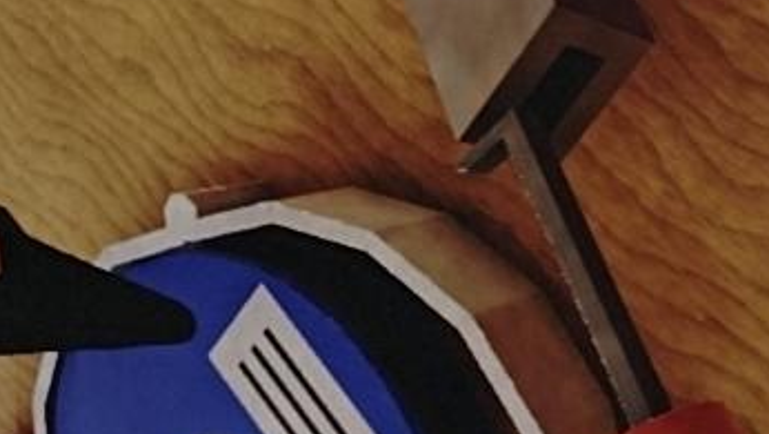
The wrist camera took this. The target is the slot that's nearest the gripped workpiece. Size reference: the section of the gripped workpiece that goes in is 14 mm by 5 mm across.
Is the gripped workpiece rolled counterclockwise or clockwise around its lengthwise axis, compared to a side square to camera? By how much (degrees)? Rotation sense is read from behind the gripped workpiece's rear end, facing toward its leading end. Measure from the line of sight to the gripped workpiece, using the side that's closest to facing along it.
36° counterclockwise
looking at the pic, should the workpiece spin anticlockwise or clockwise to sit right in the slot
anticlockwise
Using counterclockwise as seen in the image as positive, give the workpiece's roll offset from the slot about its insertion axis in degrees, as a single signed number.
-6
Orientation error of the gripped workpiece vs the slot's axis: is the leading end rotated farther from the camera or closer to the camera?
closer
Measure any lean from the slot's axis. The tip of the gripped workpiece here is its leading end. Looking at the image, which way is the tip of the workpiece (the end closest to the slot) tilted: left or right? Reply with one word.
left
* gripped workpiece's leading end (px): [493, 137]
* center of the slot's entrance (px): [556, 93]
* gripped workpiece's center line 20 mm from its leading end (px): [545, 255]
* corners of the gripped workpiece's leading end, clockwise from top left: [451, 163], [513, 106], [537, 111], [475, 167]
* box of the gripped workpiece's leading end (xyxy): [451, 106, 537, 167]
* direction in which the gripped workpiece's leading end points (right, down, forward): [-0.41, -0.85, 0.33]
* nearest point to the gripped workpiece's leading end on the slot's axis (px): [567, 118]
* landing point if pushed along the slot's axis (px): [483, 112]
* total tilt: 15°
